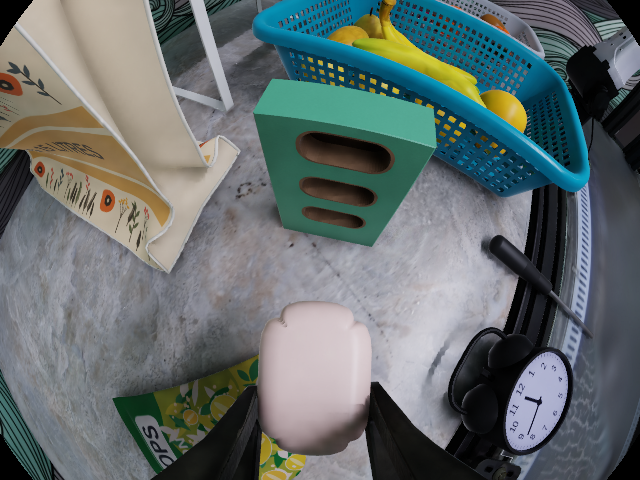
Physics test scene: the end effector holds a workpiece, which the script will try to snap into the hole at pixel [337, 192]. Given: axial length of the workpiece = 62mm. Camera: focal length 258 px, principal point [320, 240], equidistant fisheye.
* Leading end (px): [317, 301]
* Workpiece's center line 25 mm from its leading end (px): [314, 366]
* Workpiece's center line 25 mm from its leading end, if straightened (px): [302, 364]
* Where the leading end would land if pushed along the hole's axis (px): [346, 163]

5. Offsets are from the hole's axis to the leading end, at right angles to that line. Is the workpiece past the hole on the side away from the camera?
No

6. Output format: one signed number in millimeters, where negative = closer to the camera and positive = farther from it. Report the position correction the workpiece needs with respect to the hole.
29

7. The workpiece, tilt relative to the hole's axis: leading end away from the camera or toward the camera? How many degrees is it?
Away, 1°

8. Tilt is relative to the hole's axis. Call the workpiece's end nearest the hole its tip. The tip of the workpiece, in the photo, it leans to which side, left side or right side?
left

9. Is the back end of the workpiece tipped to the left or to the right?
right

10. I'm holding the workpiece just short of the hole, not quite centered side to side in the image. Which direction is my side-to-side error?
Rightward.

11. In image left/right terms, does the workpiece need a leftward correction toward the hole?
Yes
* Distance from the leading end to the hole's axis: 29 mm
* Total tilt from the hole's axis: 10°
